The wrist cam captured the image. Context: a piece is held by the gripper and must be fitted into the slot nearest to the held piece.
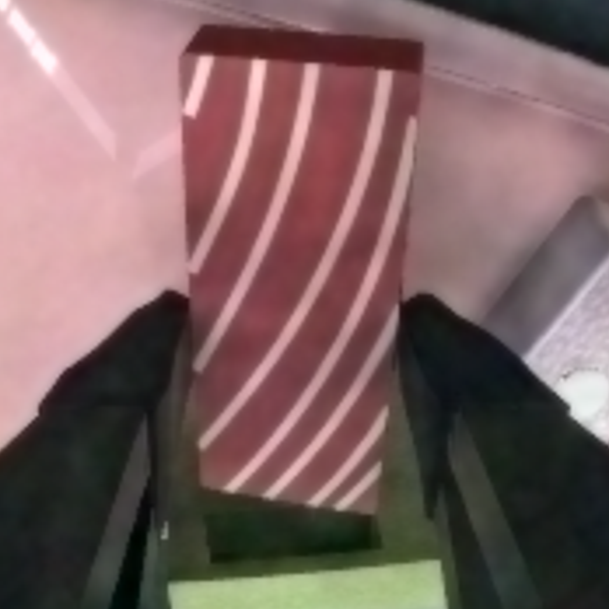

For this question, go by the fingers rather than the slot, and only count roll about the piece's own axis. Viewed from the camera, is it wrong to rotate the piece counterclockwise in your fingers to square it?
No
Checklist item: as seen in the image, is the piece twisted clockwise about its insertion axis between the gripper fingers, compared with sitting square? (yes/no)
Yes
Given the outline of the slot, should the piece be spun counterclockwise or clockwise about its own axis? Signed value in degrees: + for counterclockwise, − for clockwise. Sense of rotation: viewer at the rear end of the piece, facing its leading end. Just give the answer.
16
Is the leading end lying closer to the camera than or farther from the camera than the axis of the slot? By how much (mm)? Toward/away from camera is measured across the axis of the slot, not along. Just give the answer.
0.8 mm farther
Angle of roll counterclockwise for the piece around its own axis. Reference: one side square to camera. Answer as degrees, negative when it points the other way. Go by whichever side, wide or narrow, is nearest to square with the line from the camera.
-9
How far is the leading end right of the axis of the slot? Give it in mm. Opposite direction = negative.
0.0
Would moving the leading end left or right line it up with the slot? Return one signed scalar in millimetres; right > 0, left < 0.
0.0
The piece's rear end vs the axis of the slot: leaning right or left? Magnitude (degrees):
1° right
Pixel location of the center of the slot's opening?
(292, 531)
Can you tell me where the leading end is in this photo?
(292, 481)
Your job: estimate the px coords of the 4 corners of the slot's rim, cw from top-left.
(204, 513), (373, 500), (383, 548), (206, 563)
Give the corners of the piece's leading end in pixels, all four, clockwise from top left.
(214, 448), (382, 472), (375, 515), (200, 489)
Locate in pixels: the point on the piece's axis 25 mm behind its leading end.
(295, 363)
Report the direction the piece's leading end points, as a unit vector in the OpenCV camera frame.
[-0.02, 0.83, 0.56]
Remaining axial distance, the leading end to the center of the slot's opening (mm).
11.9 mm
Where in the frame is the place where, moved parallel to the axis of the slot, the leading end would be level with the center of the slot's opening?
(292, 528)
